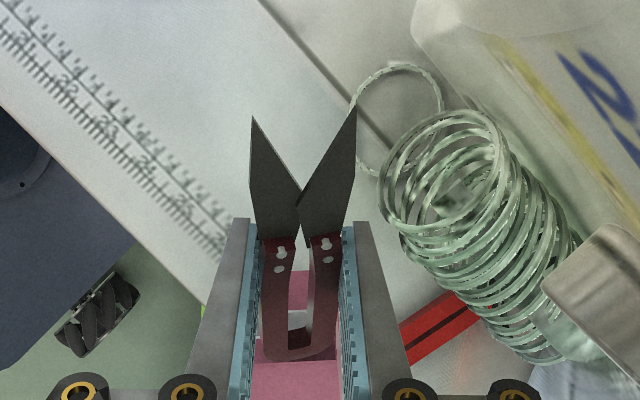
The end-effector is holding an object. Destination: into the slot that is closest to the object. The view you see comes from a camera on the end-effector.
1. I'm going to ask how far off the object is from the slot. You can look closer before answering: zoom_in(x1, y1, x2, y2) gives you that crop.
zoom_in(140, 100, 440, 400)
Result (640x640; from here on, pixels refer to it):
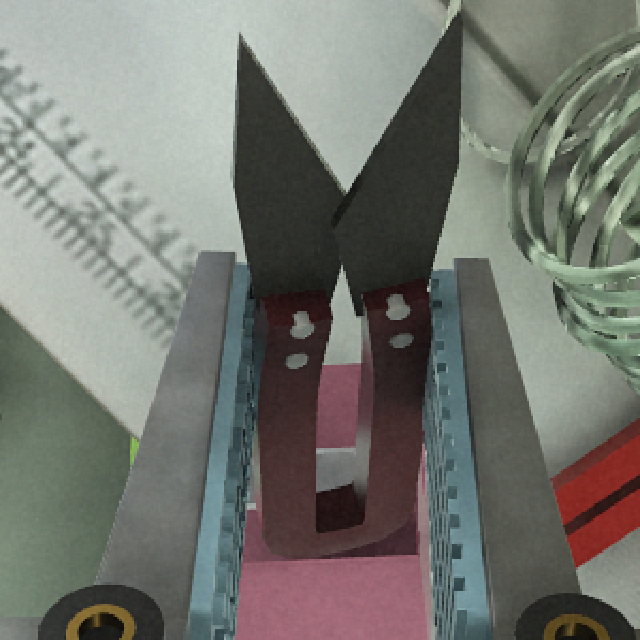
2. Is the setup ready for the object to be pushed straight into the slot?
Not yet. Tilt the object's back end 5° to the left and 6° away from the viewer, pivoting on its leading end. Twist it 13° clockwise, as seen from its back end. Move the object 4 mm to the left and 14 mm away from the viewer. Then push it straight in.
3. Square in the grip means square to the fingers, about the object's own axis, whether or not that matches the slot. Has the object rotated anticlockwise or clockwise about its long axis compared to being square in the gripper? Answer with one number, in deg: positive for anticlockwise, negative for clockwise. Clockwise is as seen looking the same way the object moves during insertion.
14
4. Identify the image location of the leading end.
(333, 531)
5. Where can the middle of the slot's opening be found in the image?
(297, 477)
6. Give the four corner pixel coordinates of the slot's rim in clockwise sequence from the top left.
(225, 458), (370, 450), (370, 498), (222, 505)
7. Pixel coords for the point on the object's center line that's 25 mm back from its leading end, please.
(336, 457)
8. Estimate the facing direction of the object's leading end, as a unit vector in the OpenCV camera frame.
[-0.05, 0.62, 0.78]
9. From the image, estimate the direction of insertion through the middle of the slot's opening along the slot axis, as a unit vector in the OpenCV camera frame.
[0.06, 0.68, 0.73]
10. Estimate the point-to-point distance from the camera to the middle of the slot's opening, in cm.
24.3 cm
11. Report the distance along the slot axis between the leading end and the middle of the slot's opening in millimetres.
4 mm
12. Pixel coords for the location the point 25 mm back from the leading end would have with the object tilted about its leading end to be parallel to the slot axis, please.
(318, 445)
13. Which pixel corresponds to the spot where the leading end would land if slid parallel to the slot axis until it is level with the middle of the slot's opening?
(335, 544)
